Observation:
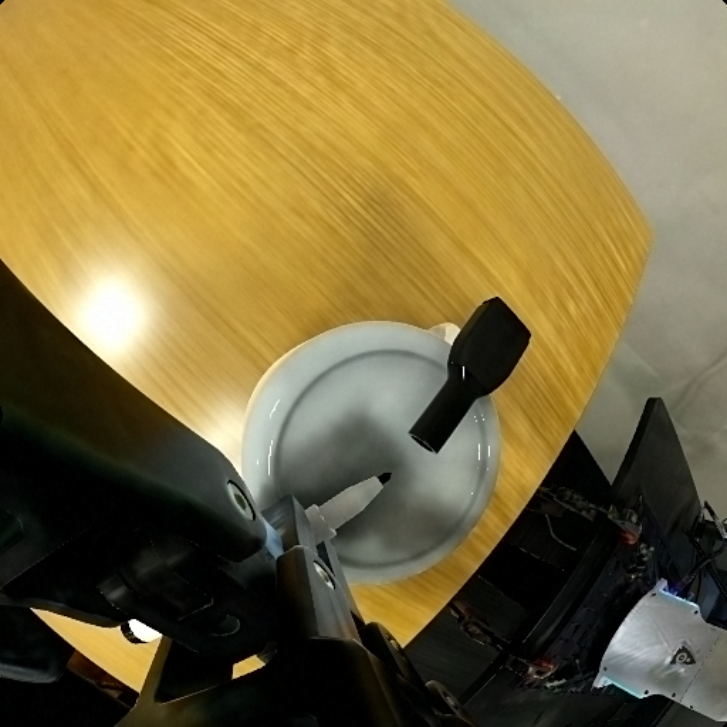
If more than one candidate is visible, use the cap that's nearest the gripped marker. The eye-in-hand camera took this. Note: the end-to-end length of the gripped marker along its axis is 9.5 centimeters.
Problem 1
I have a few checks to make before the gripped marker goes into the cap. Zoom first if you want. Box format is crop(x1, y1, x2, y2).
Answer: crop(280, 380, 500, 600)
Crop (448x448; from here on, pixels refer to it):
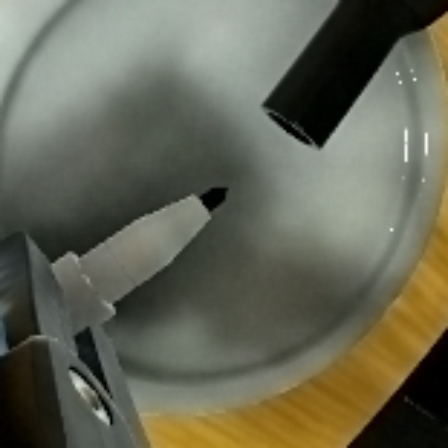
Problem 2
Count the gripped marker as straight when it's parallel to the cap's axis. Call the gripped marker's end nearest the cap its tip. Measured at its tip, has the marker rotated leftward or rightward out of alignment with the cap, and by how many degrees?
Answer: Rightward, 15.1°
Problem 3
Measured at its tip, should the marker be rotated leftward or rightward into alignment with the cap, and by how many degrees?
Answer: Leftward, 15.1°
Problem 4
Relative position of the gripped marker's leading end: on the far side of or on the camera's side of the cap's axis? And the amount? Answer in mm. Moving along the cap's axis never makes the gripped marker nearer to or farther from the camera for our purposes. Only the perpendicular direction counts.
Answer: Can't tell exactly from this view: somewhere between 5 mm to the camera's side and 7 mm to the far side. I'd look again from closer, or from another side.
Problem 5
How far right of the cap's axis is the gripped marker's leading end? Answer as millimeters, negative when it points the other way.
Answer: -2
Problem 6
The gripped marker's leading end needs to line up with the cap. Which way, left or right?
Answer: Right
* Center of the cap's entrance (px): [289, 128]
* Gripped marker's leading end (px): [228, 187]
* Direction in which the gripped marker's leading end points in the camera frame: [0.81, -0.54, 0.23]
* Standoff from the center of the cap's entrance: 11 mm
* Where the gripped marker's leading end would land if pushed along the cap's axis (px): [279, 121]
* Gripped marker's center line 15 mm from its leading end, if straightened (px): [154, 277]
